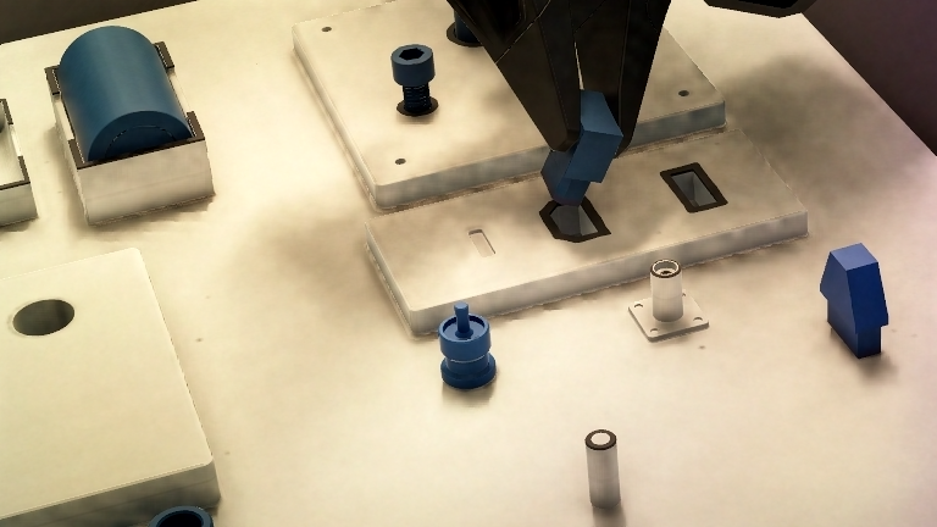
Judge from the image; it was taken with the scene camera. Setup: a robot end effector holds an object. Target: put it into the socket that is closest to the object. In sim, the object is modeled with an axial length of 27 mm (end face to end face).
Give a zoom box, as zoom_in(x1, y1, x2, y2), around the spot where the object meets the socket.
zoom_in(460, 90, 650, 280)
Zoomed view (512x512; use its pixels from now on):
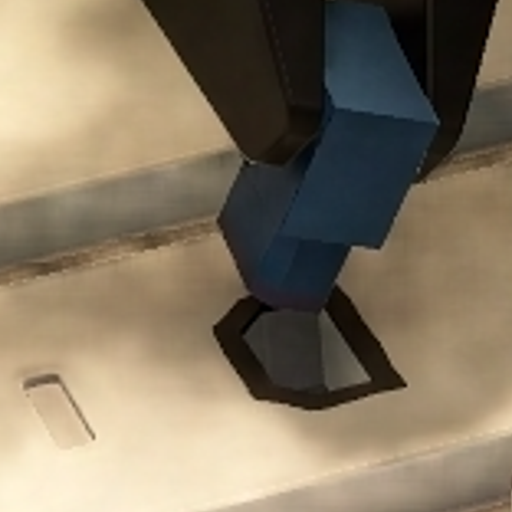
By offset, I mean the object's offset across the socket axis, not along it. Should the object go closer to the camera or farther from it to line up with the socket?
Closer
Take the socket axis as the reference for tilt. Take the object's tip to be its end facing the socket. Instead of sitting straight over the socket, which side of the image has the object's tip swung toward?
Left
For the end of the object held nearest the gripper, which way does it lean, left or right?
right
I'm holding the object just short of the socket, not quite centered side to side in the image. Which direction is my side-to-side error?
Leftward.
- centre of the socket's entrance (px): (301, 346)
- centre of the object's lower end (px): (265, 261)
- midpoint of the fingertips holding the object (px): (360, 165)
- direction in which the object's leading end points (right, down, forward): [-0.34, 0.77, 0.54]
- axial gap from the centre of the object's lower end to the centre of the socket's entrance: 9.6 mm
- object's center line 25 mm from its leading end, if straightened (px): (248, 56)
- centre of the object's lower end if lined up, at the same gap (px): (295, 270)
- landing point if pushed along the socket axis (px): (272, 337)
